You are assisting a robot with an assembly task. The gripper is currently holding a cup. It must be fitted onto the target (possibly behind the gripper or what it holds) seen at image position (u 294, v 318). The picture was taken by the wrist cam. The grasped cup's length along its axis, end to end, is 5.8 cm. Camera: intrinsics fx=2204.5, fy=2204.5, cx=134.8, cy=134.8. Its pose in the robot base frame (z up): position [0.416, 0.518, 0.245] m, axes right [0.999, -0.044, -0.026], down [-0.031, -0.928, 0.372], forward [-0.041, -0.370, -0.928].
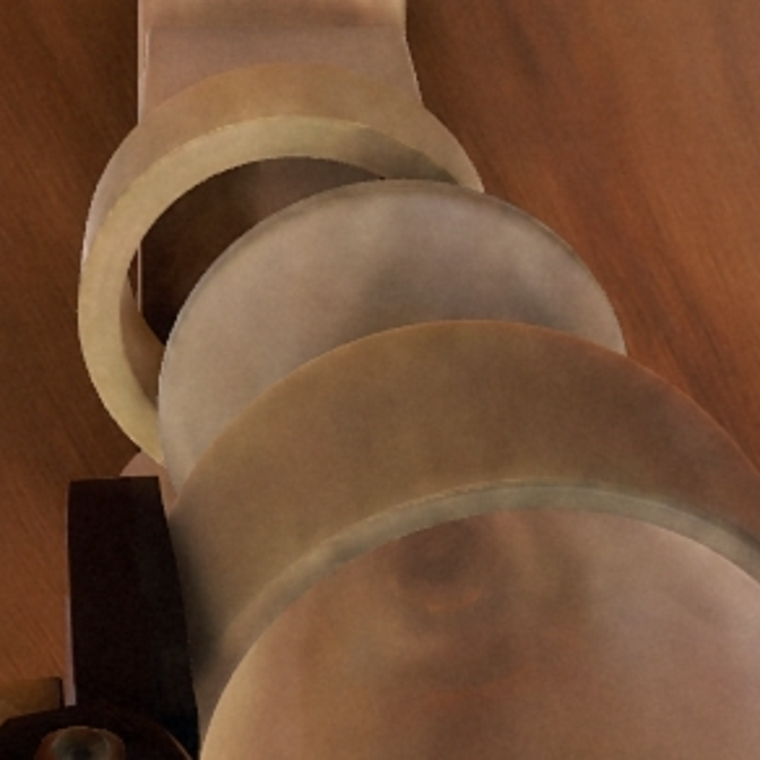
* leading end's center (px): (388, 388)
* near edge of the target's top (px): (266, 116)
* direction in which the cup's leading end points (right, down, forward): [-0.04, -0.35, 0.93]
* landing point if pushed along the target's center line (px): (380, 341)
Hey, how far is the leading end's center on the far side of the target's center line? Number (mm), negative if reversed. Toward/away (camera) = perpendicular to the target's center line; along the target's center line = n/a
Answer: 3.4
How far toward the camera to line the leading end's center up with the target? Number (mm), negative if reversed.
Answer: 3.4
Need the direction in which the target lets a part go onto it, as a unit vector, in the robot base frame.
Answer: [0.00, 0.00, -1.00]
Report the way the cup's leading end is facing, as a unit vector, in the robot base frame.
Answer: [-0.07, -0.02, -1.00]
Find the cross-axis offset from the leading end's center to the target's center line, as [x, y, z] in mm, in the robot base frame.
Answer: [-8.0, 2.6, 0.0]
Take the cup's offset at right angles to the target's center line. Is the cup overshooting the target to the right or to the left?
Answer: right
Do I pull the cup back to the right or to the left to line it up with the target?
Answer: left
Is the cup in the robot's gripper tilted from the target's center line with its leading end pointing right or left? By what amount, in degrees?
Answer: left, 4°
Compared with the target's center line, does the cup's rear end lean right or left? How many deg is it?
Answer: right, 4°
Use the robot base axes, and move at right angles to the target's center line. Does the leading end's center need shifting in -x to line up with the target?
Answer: yes
